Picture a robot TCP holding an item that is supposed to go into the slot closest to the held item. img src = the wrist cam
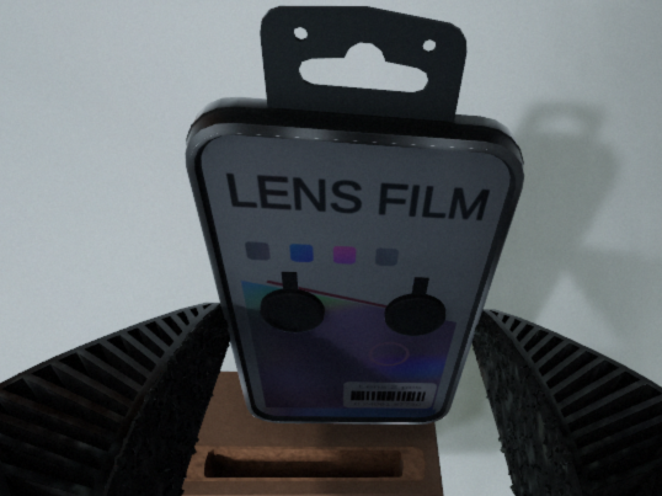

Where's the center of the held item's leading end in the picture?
[349, 412]

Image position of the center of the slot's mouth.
[306, 463]

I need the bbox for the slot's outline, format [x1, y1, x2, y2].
[201, 449, 404, 477]

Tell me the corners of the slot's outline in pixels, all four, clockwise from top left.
[207, 449], [402, 450], [404, 477], [201, 477]

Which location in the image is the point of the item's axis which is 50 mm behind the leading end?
[355, 298]

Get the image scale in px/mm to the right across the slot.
3.5

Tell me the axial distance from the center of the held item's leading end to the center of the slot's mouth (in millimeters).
13 mm

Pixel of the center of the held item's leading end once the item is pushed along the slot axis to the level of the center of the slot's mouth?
[348, 440]

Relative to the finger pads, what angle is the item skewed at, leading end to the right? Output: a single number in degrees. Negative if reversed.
-1

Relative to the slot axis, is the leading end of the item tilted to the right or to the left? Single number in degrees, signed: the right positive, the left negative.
1

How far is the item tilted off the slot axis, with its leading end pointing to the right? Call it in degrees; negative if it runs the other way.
1

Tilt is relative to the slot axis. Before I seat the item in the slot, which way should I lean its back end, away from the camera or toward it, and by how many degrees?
Away from the camera, by 10 degrees.

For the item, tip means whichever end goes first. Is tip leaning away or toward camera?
away

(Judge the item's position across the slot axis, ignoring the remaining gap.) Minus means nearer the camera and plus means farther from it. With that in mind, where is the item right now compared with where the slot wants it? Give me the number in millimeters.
+8 mm

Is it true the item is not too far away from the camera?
No

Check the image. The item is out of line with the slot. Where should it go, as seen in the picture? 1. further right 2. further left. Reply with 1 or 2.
2

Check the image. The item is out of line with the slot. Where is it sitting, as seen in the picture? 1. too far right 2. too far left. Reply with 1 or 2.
1
